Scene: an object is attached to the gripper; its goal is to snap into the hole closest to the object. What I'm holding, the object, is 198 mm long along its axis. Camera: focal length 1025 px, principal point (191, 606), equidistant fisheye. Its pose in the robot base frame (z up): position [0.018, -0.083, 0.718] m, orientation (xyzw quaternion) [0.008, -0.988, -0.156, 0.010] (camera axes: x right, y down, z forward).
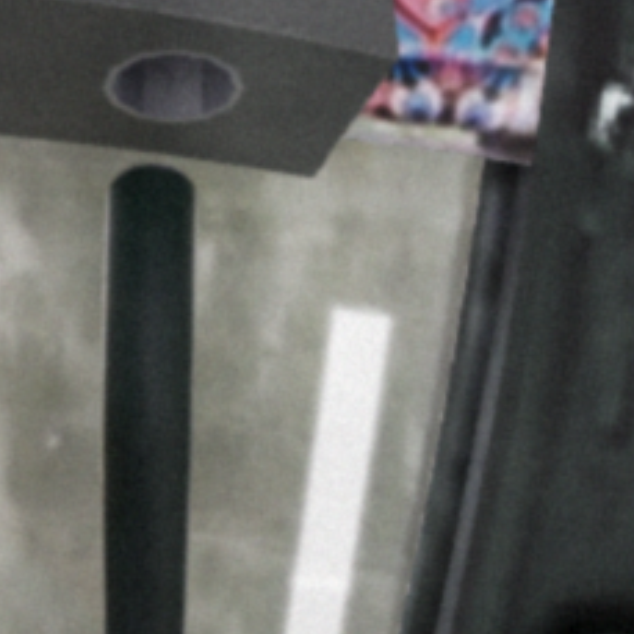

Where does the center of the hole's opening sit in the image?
(173, 87)

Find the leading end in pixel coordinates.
(152, 174)

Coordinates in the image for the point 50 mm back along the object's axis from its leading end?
(145, 493)

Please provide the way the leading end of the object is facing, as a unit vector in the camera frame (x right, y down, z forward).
[0.01, -0.99, 0.16]

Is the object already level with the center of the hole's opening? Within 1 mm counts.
no

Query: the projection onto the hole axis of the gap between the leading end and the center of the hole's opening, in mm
8 mm

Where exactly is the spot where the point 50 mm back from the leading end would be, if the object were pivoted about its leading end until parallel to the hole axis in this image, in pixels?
(144, 494)

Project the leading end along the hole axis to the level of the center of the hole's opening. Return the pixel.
(154, 129)

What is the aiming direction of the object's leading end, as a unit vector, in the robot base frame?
[0.00, -0.89, -0.46]

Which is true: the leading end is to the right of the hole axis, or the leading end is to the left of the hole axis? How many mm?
left, 3 mm

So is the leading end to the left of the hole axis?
yes

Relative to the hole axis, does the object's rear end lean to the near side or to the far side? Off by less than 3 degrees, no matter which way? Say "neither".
neither

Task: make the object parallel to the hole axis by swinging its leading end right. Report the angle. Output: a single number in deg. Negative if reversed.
0

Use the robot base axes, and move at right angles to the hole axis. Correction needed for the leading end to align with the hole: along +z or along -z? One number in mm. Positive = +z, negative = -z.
+9

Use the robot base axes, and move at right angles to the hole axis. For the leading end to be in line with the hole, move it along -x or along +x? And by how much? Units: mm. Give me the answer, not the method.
-x, 3 mm

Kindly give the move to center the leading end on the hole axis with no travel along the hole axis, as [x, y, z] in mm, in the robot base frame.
[-2.8, -4.8, 9.5]

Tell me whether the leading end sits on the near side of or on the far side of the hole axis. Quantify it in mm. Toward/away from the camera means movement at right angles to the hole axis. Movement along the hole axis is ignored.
far side, 11 mm

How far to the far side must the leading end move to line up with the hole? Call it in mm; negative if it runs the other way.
-11
